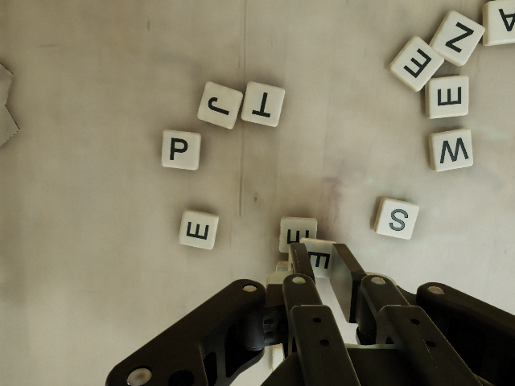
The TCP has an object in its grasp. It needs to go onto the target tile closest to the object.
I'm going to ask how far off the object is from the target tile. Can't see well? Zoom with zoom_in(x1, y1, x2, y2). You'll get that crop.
zoom_in(250, 170, 390, 310)
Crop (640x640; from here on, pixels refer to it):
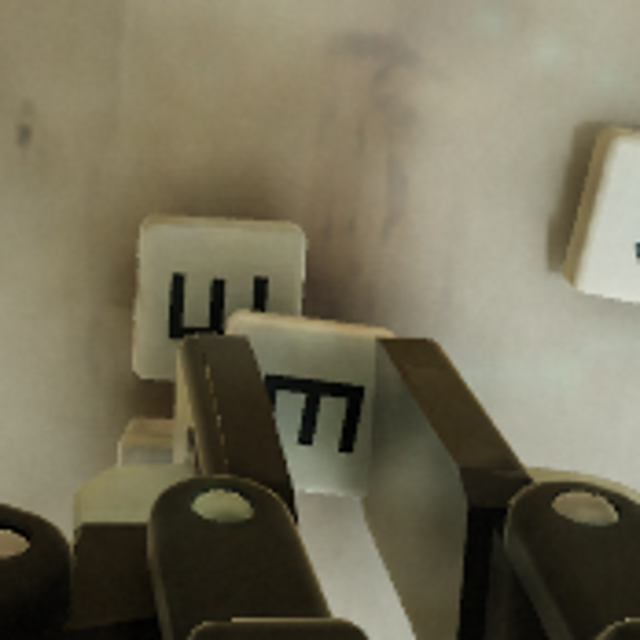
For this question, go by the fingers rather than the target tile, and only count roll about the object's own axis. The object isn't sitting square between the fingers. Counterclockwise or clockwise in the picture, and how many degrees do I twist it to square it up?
Counterclockwise, 6°
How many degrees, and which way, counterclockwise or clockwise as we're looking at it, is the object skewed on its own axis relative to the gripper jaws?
6 degrees clockwise
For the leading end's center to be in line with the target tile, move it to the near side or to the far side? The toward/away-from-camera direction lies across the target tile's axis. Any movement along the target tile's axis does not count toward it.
Near side
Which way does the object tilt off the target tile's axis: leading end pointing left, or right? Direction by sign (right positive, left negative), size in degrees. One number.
-1
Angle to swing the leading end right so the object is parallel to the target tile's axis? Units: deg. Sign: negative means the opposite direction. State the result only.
1
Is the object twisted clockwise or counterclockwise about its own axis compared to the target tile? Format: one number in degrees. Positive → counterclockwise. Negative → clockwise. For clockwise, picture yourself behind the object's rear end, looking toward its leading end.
-5
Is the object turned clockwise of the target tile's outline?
Yes.
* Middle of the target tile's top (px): (219, 306)
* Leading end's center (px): (299, 397)
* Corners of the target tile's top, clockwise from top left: (141, 221), (309, 230), (296, 391), (131, 381)
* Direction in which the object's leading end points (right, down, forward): [0.00, -0.19, 0.98]
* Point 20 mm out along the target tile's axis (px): (235, 364)
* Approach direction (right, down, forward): [0.04, -0.16, 0.99]
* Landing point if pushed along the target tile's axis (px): (293, 383)
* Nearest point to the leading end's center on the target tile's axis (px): (223, 319)
